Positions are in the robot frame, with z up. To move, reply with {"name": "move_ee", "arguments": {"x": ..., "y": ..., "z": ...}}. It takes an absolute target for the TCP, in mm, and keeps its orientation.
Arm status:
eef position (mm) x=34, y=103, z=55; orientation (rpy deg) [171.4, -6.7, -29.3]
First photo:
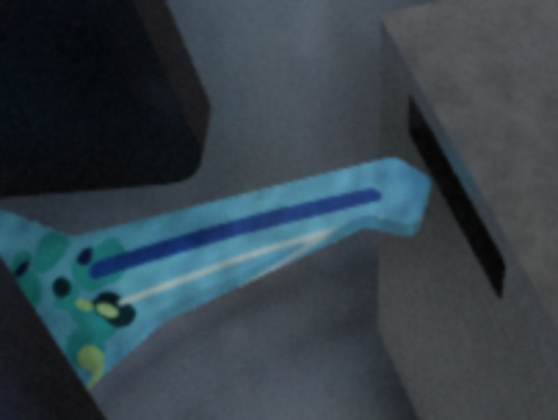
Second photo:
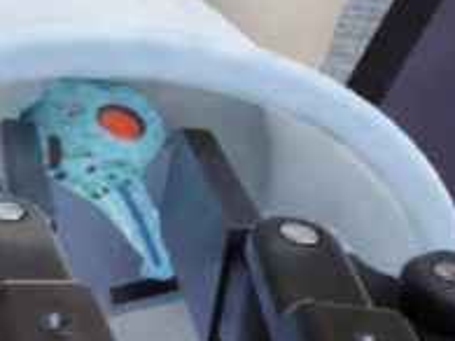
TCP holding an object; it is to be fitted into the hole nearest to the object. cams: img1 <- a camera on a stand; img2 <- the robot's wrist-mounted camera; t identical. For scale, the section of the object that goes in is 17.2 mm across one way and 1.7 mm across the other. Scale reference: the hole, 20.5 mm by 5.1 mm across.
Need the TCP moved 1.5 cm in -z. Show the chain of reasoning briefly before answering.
Now at x=34, y=103, z=55
Move by x=0, y=0, z=-15
x: 34 + 0 = 34
y: 103 + 0 = 103
z: 55 - 15 = 40
Answer: {"name": "move_ee", "arguments": {"x": 34, "y": 103, "z": 40}}
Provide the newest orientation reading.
[171.4, -6.7, -29.3]
